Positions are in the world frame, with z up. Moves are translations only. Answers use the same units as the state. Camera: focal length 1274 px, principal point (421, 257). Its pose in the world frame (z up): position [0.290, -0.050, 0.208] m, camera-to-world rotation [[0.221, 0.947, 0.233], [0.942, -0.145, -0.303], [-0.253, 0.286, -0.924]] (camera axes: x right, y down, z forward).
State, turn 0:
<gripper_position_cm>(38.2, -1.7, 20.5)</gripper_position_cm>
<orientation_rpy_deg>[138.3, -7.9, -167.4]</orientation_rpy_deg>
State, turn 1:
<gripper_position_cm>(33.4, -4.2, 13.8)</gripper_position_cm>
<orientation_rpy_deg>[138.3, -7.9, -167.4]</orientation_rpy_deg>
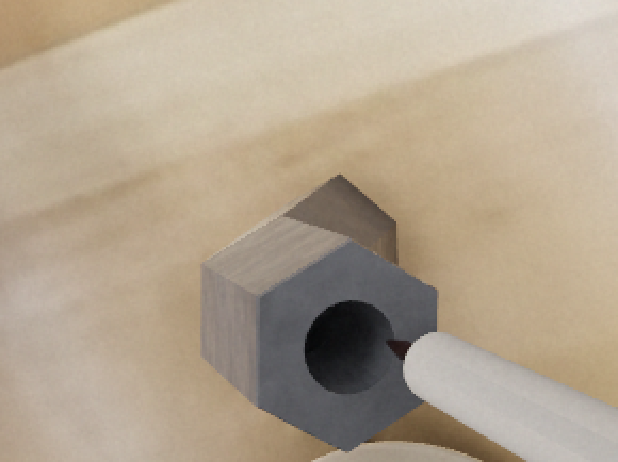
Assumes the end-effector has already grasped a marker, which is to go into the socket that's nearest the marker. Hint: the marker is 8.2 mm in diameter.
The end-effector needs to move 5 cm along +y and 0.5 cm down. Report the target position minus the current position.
(0.0, 5.0, -0.5)
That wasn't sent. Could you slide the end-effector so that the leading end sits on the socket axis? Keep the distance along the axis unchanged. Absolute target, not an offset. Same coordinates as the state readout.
(33.5, -4.5, 14.0)
